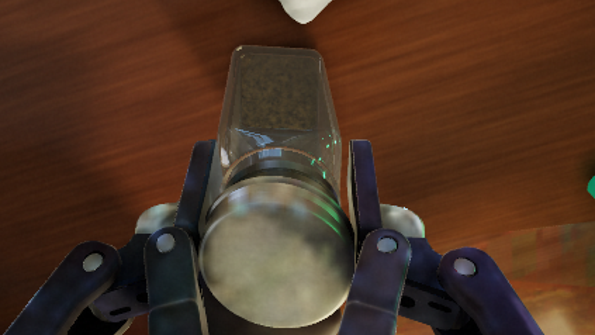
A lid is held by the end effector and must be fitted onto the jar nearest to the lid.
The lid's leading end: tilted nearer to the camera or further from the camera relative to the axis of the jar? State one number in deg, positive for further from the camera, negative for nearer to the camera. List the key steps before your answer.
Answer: Leading end at (279, 241)
10 mm back along its center line: (278, 264)
If it were straight, that would be at (281, 265)
The difference has a component of 0.6 px nearer to the camera
At about 2.71 px/mm, that's 0.6 / 2.71 = 0.2 mm
Its back end leans asin(0.2 / 10) = 1° that way, so its leading end points further from the camera
So: 1
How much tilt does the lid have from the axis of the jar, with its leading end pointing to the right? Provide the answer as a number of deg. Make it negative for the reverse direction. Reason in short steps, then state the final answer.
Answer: Leading end at (279, 241)
10 mm back along its center line: (278, 264)
If it were straight, that would be at (281, 265)
The difference has a component of 3.0 px to the left
At about 3.53 px/mm, that's 3.0 / 3.53 = 0.8 mm
Its back end leans asin(0.8 / 10) = 5° that way, so its leading end points to the right
So: 5
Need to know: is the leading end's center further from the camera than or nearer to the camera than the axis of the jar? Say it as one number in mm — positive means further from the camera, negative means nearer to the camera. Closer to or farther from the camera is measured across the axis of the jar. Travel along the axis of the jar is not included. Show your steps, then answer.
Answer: Leading end at (279, 241), jar at (280, 224)
Gap along the axis ≈ 14.2 mm
Pushed straight on, it lands at (278, 213)
Its miss has a component of 11.4 px nearer to the camera
Scale that way ≈ 2.47 px/mm
Offset = 11.4 / 2.47 = 4.6 mm
So: -4.6
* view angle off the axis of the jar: 38 deg
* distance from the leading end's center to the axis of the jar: 4.7 mm
